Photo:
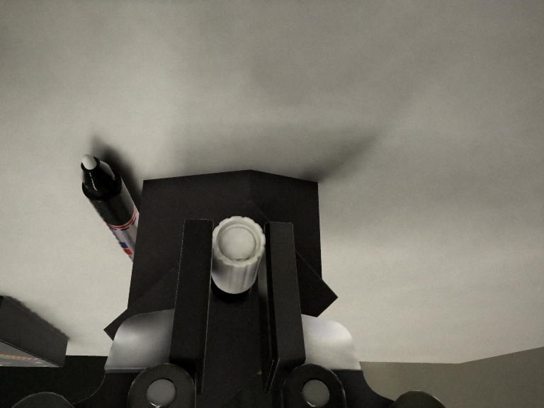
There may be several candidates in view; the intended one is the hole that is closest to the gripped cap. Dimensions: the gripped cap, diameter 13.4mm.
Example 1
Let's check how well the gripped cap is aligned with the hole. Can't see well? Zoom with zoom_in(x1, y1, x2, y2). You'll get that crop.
zoom_in(150, 190, 290, 330)
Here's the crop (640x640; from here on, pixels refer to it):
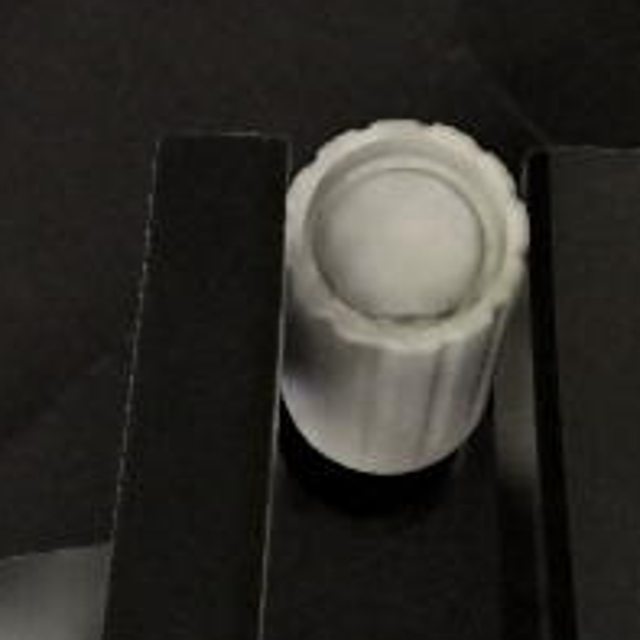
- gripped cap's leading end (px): (386, 371)
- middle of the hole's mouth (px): (364, 434)
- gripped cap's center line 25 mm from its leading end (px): (403, 247)
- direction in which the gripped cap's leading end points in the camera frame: [-0.11, 0.39, 0.91]
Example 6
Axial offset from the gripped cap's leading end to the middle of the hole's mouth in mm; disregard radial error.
Can't tell exactly from nearly end-on: probably 8 to 24 mm. A side view would settle it.
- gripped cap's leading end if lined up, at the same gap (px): (360, 443)
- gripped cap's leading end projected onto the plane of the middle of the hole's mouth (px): (388, 367)
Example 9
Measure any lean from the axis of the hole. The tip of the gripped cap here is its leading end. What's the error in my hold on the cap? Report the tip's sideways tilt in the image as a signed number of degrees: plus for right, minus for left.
-3°
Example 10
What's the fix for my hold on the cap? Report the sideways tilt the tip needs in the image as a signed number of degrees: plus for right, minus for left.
3°
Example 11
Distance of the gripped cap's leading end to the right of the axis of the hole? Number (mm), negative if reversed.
+1.6
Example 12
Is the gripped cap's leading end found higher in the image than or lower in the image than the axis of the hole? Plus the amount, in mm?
higher, 4.6 mm
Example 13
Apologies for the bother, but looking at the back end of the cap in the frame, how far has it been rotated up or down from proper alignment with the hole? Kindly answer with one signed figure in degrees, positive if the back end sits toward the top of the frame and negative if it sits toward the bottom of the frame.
+16°
